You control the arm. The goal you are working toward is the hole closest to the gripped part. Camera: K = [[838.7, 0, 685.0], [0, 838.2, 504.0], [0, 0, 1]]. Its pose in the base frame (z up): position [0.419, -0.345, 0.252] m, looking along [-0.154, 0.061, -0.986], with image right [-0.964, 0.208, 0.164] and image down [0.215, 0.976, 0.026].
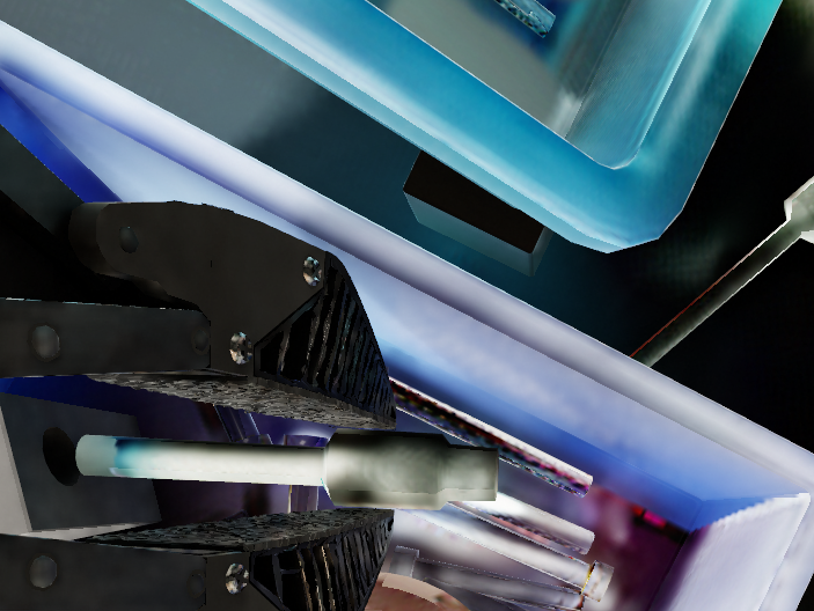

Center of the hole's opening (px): [61, 456]
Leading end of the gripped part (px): [86, 455]
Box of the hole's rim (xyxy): [42, 426, 79, 486]
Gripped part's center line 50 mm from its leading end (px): [327, 466]
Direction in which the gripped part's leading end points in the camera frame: [-0.99, -0.04, -0.16]
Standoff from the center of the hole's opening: 3.9 mm
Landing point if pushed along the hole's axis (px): [67, 458]
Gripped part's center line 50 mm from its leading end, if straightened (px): [322, 410]

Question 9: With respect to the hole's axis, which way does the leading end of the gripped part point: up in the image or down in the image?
Up

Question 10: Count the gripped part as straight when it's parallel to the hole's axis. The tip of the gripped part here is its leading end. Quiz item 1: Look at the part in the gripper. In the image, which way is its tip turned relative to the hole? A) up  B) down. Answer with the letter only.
A

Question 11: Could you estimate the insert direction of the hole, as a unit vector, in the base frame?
[1.00, 0.00, 0.00]

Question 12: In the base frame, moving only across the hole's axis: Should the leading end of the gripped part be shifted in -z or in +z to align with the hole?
+z

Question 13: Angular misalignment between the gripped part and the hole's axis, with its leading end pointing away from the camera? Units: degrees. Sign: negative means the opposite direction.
2

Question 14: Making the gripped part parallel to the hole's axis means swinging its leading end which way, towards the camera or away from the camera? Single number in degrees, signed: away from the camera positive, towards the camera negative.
-2

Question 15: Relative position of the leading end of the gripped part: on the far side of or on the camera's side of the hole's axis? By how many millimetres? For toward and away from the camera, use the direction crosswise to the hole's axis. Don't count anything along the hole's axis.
Far side, 2.1 mm

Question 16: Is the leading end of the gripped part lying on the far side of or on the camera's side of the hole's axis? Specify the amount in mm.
Far side, 2.1 mm

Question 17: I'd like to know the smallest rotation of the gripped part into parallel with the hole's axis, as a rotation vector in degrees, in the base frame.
[0, 0, 15]
